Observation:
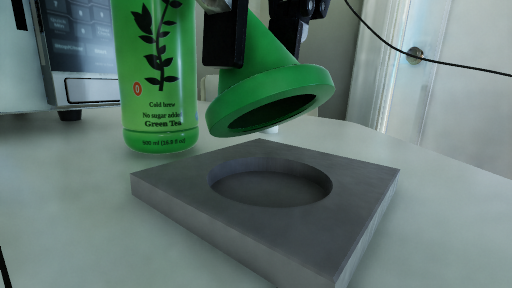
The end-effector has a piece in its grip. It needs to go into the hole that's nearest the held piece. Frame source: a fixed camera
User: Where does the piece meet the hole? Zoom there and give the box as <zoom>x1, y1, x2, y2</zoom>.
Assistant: <zoom>130, 8, 410, 288</zoom>
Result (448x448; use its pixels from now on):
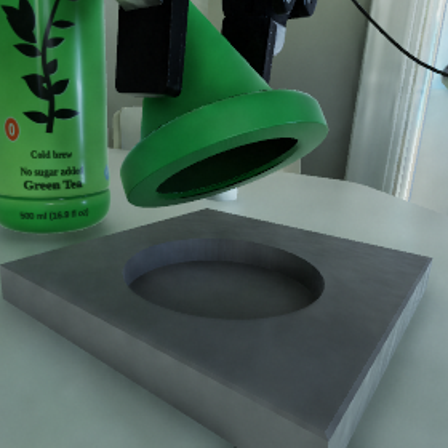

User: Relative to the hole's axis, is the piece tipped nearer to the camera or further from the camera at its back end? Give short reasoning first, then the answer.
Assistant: If it were straight, the piece would be seen about 82° from end-on
It's seen about 103° from end-on
Its back end leans 103 - 82 = 21° further from the camera, so its leading end points nearer to the camera
Final answer: further

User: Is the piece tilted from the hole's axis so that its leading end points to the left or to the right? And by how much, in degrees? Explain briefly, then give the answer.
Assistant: Leading end at (227, 172)
30 mm back along its center line: (199, 93)
If it were straight, that would be at (232, 78)
The difference has a component of 33.5 px to the left
At about 2.98 px/mm, that's 33.5 / 2.98 = 11.2 mm
Its back end leans asin(11.2 / 30) = 22° that way, so its leading end points to the right
Final answer: right, 22 deg

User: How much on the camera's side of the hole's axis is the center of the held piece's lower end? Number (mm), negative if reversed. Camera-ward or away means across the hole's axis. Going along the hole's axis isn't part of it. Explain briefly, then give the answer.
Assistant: Leading end at (227, 172), hole at (222, 269)
Gap along the axis ≈ 35.2 mm
Pushed straight in, it lands at (221, 268)
Its miss has a component of 0.4 px further from the camera
Scale that way ≈ 1.06 px/mm
Offset = 0.4 / 1.06 = 0.4 mm
Final answer: -0.4
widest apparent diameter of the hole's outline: 203 px
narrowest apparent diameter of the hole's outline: 80 px
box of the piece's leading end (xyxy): [127, 122, 328, 208]
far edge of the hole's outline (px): (224, 238)
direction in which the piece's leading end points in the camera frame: [0.31, 0.94, -0.14]
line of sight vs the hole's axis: 68 deg
